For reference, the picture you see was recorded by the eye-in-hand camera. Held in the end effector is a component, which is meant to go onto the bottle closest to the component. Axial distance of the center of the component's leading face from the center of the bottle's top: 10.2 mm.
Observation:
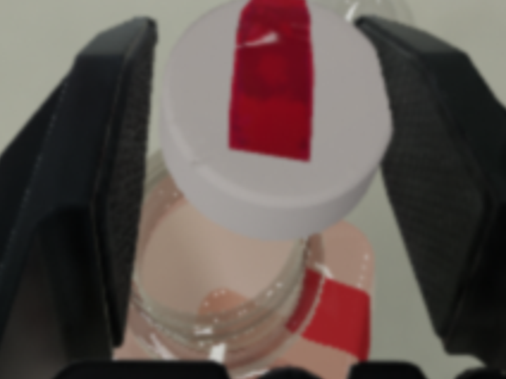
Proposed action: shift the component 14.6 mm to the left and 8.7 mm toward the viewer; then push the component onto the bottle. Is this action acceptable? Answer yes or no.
No. Tilt the component's top 7 degrees to the left and 14 degrees away from the viewer, pivoting on its lower end. Then make that move, and slide it straight on.
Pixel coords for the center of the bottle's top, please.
(207, 213)
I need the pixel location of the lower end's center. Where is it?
(270, 121)
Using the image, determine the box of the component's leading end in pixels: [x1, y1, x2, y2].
[159, 30, 380, 240]
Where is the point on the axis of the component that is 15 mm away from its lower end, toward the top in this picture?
(279, 82)
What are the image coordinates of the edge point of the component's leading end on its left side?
(159, 140)
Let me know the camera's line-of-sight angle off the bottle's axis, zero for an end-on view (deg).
29 degrees
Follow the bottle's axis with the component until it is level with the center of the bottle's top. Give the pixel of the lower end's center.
(274, 153)
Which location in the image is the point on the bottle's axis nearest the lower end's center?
(197, 182)
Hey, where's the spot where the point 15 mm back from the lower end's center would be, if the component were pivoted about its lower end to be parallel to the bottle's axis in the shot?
(262, 66)
